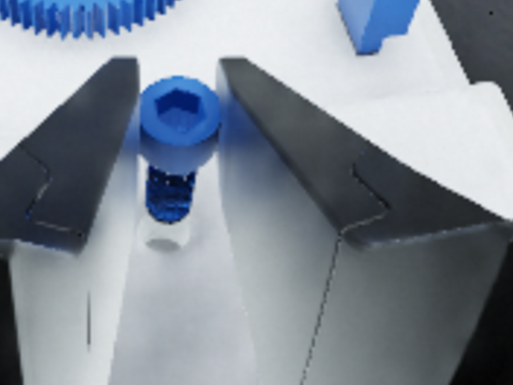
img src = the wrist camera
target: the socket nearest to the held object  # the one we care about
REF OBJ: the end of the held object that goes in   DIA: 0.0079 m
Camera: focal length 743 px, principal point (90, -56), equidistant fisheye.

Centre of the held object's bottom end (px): (167, 203)
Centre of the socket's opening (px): (164, 228)
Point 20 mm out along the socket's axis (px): (171, 173)
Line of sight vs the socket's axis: 26 degrees
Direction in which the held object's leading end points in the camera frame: [0.02, 0.75, 0.66]
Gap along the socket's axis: 6 mm
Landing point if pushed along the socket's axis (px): (166, 218)
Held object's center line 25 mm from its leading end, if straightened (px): (176, 123)
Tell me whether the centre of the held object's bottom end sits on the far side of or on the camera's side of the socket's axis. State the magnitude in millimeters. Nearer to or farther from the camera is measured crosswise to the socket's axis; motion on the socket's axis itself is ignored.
Far side, 2 mm
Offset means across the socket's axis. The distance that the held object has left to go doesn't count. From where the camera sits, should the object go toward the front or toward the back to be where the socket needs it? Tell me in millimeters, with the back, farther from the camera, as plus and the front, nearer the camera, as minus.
-2 mm
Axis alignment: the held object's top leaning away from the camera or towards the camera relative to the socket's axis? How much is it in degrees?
Away, 1 degree
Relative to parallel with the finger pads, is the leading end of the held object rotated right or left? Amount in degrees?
Left, 1 degree
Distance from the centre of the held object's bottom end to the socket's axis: 2 mm
